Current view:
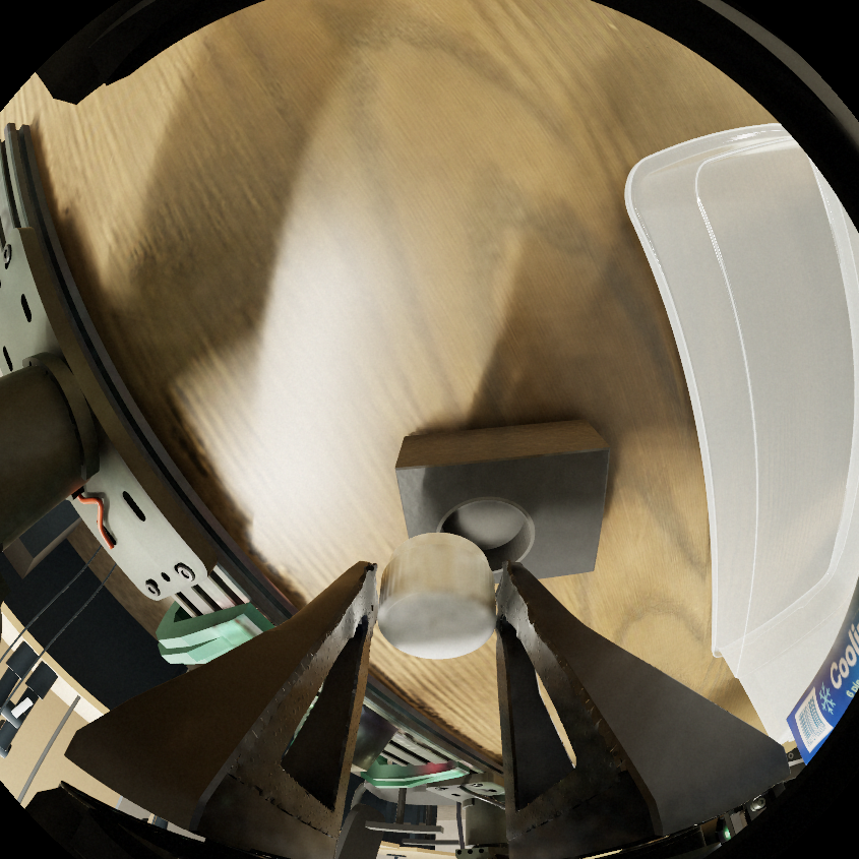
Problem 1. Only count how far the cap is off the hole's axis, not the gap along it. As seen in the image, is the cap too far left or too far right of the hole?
Too far left
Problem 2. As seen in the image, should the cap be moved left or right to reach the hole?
Right
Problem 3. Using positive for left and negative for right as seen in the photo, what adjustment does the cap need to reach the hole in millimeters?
-15.0 mm
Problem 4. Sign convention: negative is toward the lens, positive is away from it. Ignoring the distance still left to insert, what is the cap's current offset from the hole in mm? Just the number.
-5.7
